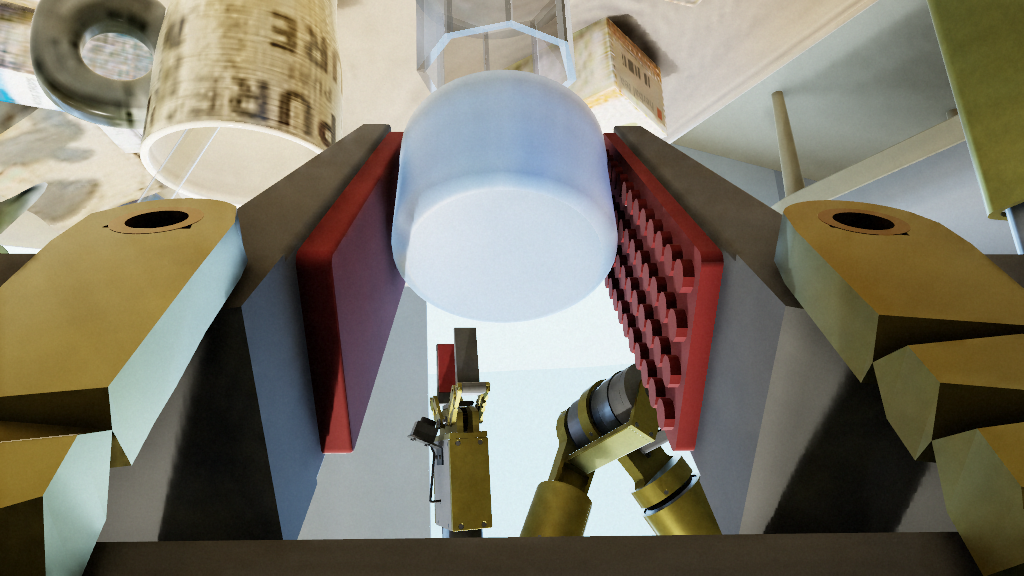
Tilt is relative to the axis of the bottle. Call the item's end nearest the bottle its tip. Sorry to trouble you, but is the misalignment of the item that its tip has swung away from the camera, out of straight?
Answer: Yes
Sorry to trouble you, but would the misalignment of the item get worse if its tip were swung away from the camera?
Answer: Yes
